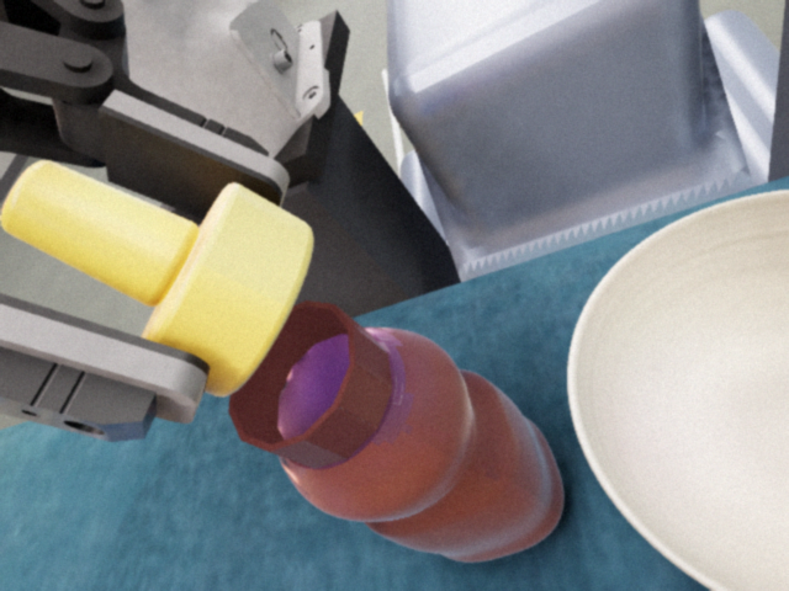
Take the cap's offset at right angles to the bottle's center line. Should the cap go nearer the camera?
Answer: Yes
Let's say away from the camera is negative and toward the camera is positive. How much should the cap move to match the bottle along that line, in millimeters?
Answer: +5 mm
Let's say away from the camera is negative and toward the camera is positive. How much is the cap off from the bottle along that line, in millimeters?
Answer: -5 mm
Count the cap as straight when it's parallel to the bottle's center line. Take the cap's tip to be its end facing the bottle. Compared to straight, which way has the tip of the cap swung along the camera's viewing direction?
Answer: Toward the camera
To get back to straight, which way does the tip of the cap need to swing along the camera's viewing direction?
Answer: Away from the camera
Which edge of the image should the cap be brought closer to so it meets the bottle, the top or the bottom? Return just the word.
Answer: bottom
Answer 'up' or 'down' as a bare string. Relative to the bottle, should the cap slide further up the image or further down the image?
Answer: down
